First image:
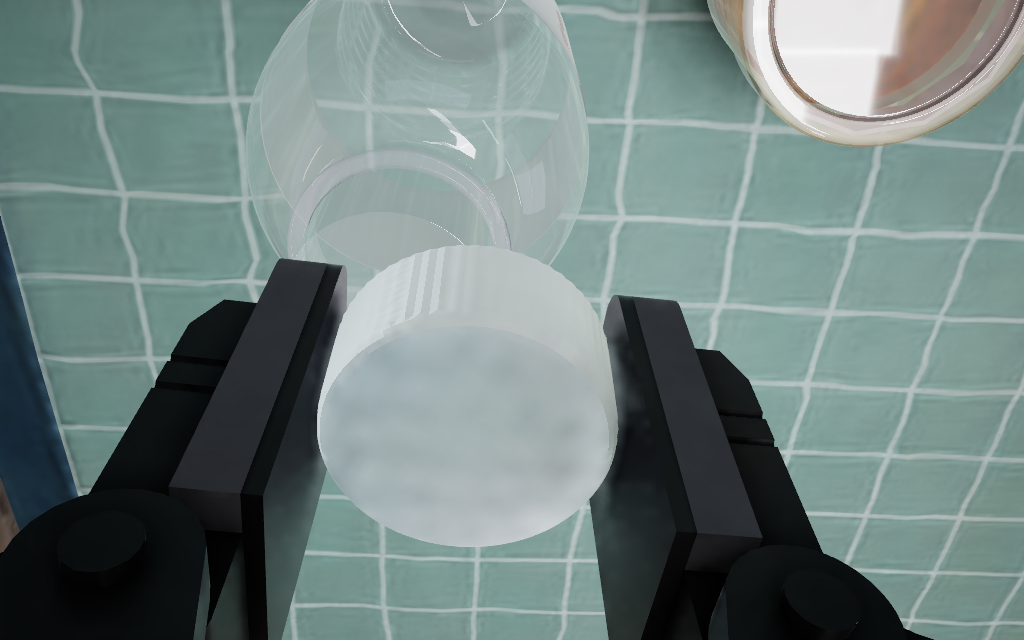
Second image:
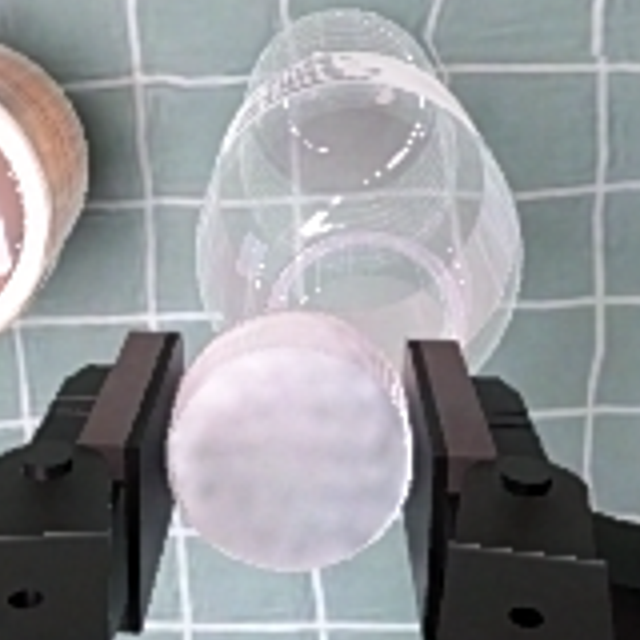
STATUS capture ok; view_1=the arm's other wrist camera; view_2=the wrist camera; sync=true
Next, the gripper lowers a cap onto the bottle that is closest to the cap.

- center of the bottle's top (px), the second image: (368, 361)
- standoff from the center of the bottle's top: 14.3 mm
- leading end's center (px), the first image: (472, 365)
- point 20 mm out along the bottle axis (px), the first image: (368, 403)
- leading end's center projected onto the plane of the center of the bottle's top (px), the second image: (292, 373)
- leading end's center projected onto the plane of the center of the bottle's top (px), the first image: (475, 299)
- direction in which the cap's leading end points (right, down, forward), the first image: [0.00, -0.53, 0.85]

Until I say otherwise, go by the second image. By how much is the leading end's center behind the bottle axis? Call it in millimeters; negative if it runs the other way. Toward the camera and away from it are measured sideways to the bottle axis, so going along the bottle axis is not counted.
1.7

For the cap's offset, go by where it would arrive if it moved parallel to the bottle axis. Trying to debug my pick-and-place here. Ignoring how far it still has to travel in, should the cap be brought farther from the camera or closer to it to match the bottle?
Closer
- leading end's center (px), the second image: (290, 416)
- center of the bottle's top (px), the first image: (389, 306)

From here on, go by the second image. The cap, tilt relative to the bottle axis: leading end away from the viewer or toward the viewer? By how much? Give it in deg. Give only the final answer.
0°

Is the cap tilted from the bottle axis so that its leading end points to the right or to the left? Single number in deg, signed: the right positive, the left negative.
0
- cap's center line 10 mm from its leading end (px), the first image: (468, 421)
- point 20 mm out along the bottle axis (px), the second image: (374, 422)
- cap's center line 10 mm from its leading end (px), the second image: (289, 451)
